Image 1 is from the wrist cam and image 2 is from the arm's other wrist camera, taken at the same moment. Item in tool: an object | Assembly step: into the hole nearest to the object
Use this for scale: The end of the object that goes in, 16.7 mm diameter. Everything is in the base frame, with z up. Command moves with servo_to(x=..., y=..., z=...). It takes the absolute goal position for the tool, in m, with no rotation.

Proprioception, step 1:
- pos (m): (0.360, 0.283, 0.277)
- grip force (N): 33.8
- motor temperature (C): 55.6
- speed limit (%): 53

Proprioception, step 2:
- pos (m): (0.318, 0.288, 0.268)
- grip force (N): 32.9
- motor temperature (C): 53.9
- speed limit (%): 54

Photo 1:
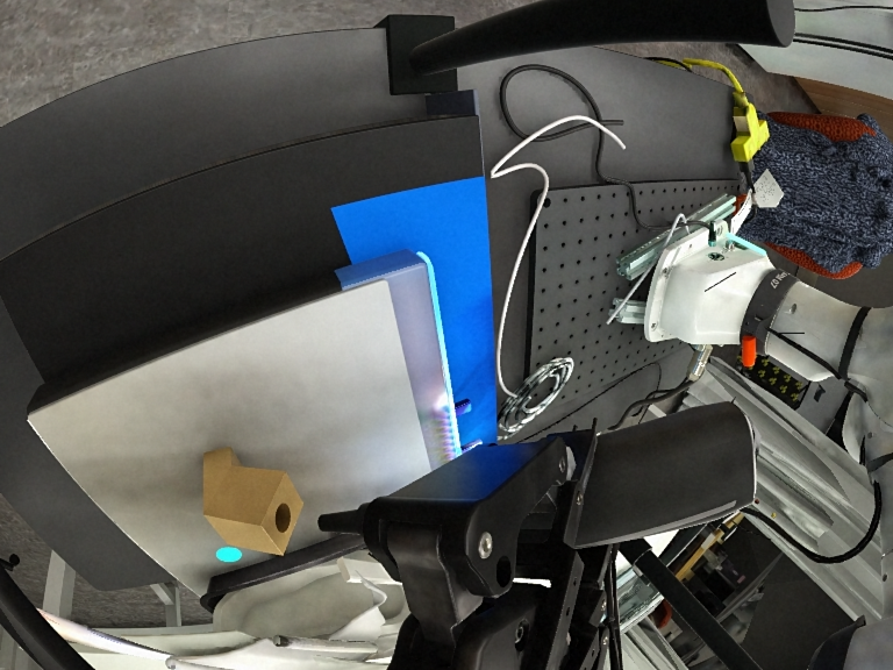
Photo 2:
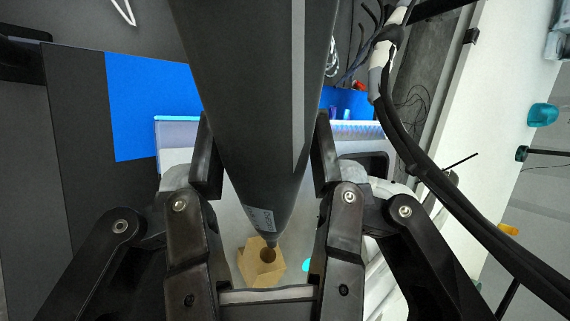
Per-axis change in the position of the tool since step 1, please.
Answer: (-0.042, 0.005, -0.009)
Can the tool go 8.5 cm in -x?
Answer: servo_to(x=0.233, y=0.288, z=0.268)
